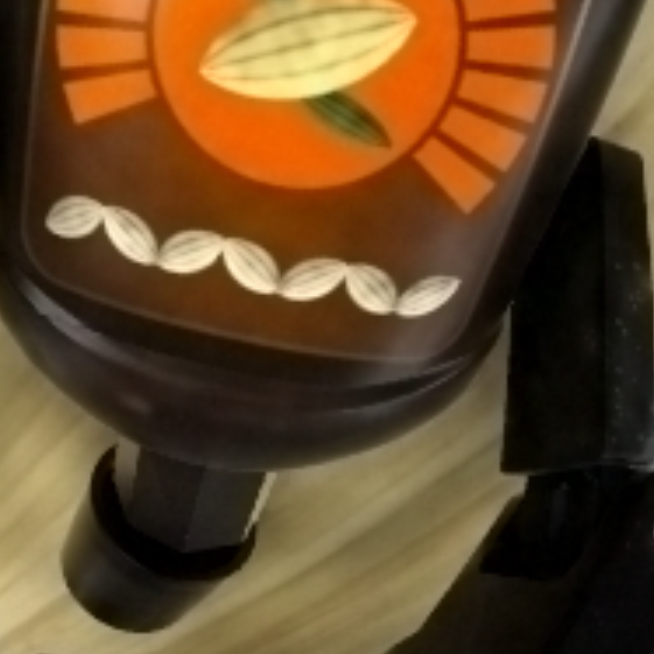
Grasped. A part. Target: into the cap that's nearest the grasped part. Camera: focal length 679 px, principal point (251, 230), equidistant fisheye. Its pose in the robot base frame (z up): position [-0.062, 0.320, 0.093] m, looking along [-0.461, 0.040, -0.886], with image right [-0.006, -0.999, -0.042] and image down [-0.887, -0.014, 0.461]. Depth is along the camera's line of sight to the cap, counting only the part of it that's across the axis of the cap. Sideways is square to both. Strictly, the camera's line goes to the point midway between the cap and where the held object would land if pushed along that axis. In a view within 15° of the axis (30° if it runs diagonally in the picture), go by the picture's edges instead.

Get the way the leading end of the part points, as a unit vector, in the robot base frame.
[-0.98, 0.22, 0.00]
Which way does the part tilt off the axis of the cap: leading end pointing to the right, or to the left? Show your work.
Leading end at (189, 491)
50 mm back along its center line: (252, 238)
If it were straight, that would be at (344, 269)
The difference has a component of 92.5 px to the left
At about 7.81 px/mm, that's 92.5 / 7.81 = 11.8 mm
Its tail end leans asin(11.8 / 50) = 14° that way, so its leading end points to the right
Answer: Right
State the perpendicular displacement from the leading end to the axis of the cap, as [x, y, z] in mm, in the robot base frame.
[0.2, 0.3, 0.0]
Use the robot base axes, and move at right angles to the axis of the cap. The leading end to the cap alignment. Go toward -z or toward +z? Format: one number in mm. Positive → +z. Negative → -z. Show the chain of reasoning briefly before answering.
Move to the right ≈ -0.3 mm, along [-0.43, -0.83, 0.35]
Move further from the camera ≈ -0.2 mm, along [-0.16, -0.31, -0.94]
z: -0.3 × 0.35 + -0.2 × -0.94 = 0.1 mm
Answer: 0.1
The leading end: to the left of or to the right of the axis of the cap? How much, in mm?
0.3 mm right
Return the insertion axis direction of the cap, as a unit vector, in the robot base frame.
[-0.89, 0.46, 0.00]
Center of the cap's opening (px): (177, 504)
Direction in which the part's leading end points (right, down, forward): [-0.21, 0.86, 0.46]
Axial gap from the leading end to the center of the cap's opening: 4.3 mm
